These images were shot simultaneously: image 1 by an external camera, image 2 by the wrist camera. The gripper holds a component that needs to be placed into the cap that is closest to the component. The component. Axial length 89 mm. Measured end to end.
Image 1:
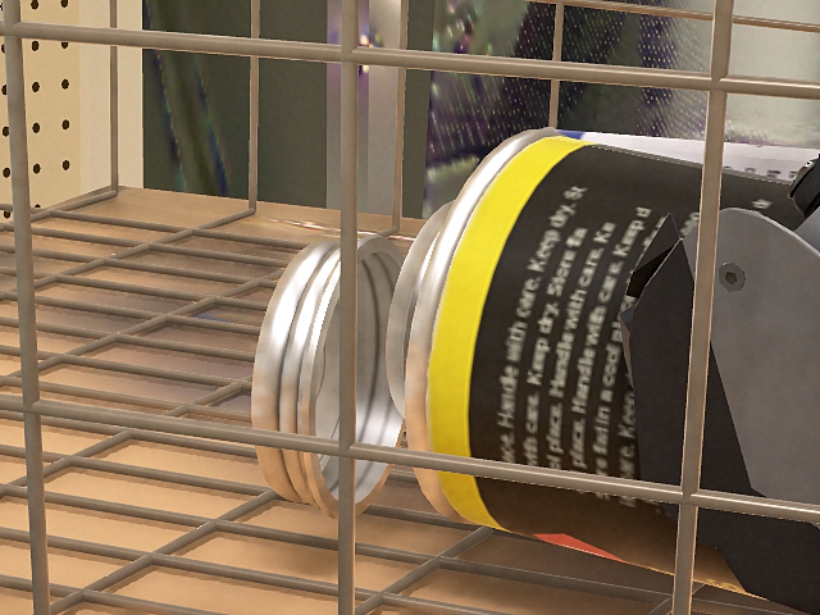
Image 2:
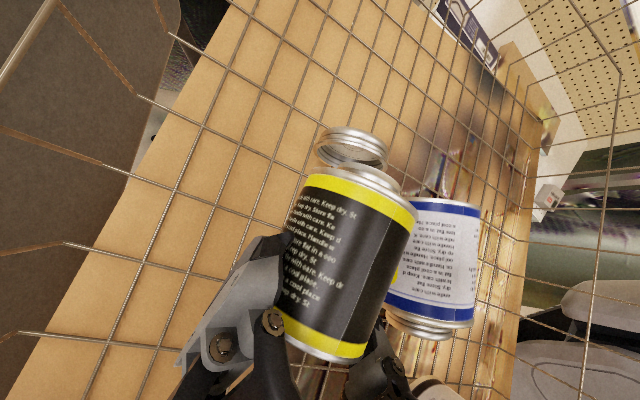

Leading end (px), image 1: x=444, y=312
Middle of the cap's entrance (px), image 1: x=365, y=378
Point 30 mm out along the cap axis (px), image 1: x=532, y=401
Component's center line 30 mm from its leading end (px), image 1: x=601, y=348
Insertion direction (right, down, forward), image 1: [-0.93, -0.12, 0.35]
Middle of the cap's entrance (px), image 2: x=349, y=161
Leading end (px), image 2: x=368, y=179
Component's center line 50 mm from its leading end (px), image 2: x=334, y=255
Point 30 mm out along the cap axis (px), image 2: x=336, y=205
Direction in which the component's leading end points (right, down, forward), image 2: [0.43, -0.89, 0.16]
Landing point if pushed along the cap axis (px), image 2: x=372, y=164
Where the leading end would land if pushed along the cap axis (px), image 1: x=392, y=305
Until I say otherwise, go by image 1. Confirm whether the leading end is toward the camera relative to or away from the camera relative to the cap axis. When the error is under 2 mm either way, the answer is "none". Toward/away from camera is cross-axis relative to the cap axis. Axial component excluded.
Away
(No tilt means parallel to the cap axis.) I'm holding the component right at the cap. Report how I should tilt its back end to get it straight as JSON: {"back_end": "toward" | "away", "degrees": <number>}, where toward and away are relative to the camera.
{"back_end": "away", "degrees": 7}
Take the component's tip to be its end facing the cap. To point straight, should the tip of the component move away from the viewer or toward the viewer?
toward
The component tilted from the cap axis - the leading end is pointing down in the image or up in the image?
Up
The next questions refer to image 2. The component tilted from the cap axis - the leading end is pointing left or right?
Right
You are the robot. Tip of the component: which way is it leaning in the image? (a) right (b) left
a
